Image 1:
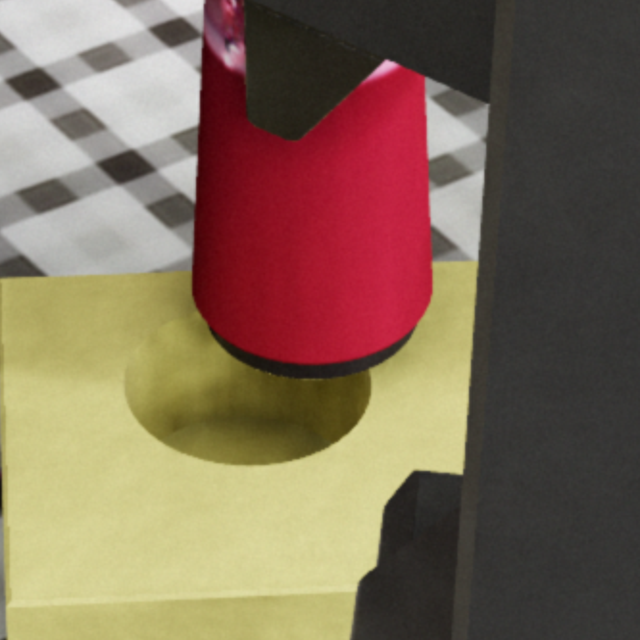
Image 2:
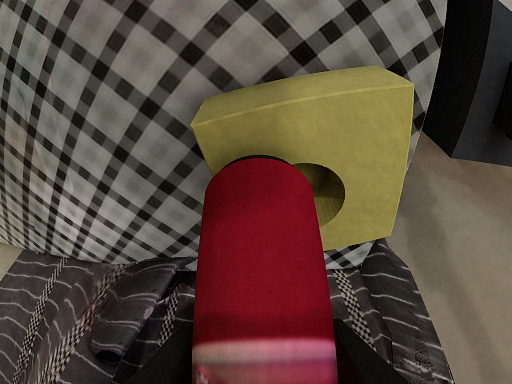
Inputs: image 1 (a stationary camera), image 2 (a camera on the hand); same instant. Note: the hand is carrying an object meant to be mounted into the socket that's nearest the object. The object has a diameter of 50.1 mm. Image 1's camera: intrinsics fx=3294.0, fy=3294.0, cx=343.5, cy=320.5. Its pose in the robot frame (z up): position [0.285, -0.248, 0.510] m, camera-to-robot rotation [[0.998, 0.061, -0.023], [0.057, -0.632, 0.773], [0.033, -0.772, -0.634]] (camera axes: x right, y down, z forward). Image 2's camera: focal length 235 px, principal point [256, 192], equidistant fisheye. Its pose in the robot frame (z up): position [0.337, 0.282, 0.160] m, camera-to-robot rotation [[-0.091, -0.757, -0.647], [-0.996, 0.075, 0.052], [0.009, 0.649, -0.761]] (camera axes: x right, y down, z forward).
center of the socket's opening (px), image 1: [247, 383]
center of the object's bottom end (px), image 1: [312, 313]
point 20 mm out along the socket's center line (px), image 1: [249, 307]
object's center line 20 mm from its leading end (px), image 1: [312, 238]
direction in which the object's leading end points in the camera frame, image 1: [-0.01, 0.77, 0.64]
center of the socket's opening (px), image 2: [299, 203]
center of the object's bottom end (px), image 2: [258, 192]
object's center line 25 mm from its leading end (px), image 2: [259, 232]
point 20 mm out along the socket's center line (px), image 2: [305, 232]
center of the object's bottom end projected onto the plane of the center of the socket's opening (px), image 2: [258, 188]
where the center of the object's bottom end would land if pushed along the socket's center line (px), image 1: [311, 322]

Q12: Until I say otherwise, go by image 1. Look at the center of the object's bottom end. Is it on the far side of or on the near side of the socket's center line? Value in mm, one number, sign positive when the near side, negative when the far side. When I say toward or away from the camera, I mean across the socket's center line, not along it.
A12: -20

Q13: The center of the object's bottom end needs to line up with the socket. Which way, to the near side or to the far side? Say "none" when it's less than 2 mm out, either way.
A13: near side

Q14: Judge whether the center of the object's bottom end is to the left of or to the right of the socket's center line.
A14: right

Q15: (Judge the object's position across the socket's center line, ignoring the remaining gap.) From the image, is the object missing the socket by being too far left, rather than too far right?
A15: No

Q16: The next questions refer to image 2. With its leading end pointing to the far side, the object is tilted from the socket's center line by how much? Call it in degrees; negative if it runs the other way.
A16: -1

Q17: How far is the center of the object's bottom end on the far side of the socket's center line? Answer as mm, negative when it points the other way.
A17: -13
